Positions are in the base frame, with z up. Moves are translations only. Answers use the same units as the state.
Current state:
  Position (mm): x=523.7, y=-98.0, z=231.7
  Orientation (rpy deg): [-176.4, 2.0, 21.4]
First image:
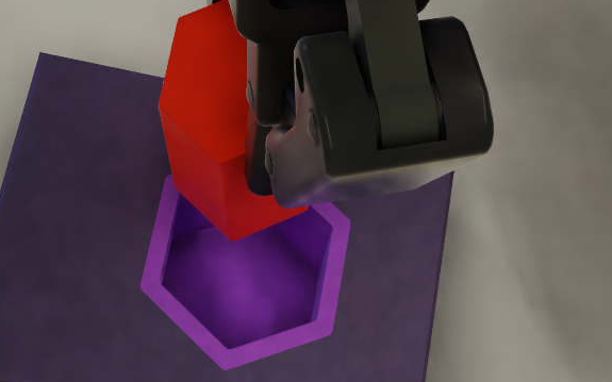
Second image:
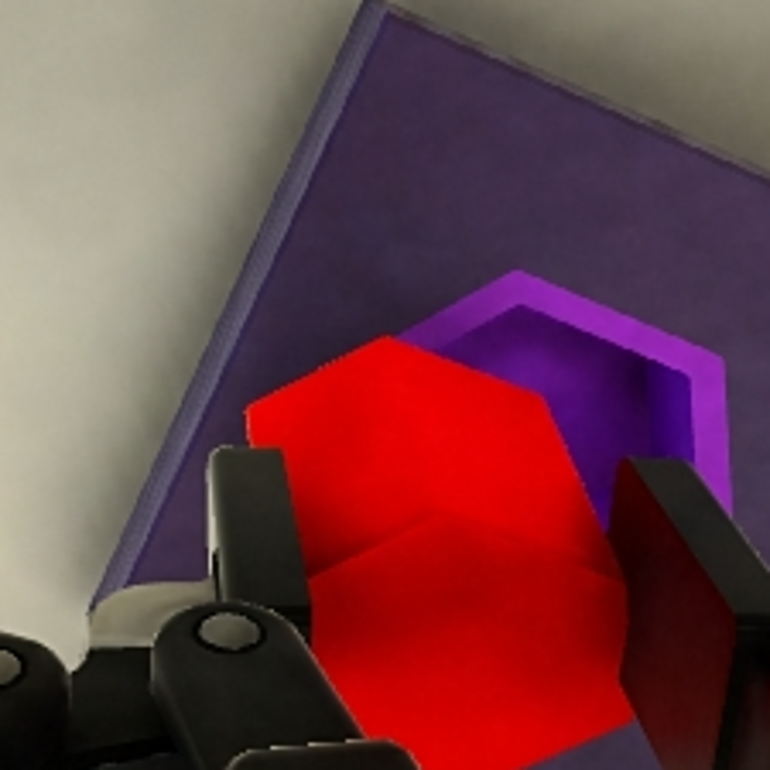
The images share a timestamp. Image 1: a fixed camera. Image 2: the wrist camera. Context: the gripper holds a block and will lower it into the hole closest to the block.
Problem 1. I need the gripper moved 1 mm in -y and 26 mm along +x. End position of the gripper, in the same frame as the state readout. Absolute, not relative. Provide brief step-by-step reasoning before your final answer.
Now at x=523.7, y=-98.0, z=231.7
Move by x=26.0, y=-1.0, z=0.0
x: 523.7 + 26.0 = 549.7
y: -98.0 - 1.0 = -99.0
z: 231.7 + 0.0 = 231.7
=> x=549.7, y=-99.0, z=231.7
